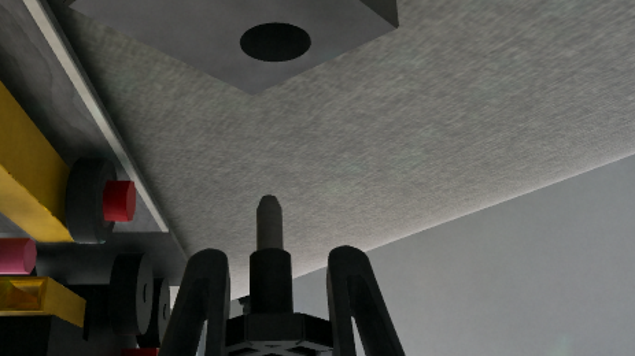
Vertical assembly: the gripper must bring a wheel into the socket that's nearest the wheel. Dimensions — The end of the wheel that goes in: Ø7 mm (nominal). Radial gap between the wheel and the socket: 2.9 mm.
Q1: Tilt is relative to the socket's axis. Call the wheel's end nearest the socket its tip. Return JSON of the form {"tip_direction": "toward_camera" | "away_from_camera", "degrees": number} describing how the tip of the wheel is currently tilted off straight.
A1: {"tip_direction": "away_from_camera", "degrees": 8}

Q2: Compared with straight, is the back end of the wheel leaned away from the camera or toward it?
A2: Toward the camera

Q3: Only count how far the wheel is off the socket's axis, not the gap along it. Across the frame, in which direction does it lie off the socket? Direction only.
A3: left

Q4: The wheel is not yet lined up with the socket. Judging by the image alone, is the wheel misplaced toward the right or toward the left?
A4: Toward the left

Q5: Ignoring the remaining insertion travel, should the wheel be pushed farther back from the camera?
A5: No.

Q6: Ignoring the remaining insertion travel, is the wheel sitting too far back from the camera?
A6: Yes.
